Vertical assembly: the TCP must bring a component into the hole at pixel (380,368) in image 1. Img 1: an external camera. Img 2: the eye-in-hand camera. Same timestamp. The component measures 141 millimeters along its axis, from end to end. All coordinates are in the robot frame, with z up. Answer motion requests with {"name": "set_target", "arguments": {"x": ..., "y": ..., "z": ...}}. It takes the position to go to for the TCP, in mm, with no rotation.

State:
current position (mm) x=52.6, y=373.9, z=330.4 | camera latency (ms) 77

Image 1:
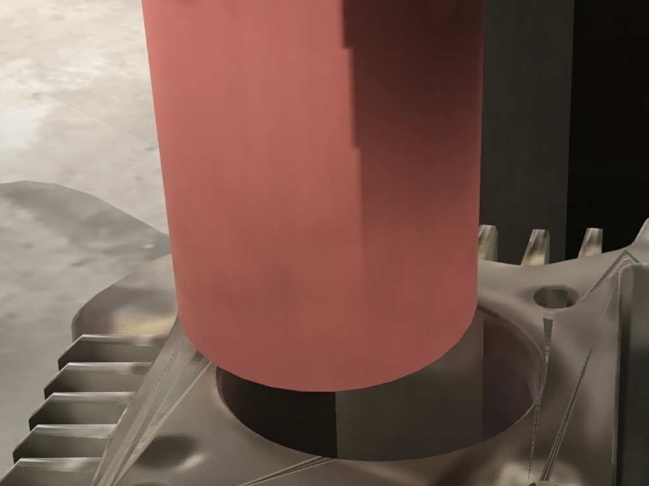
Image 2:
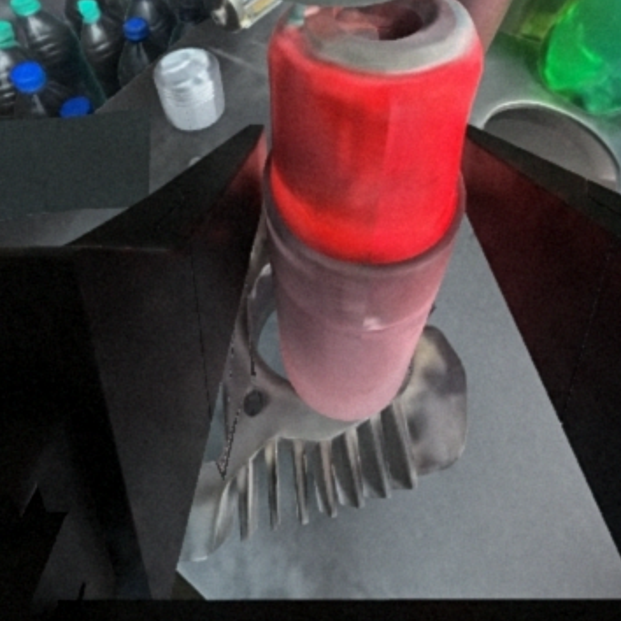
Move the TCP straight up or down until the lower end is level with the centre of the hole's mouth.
{"name": "set_target", "arguments": {"x": 52.6, "y": 373.9, "z": 325.9}}
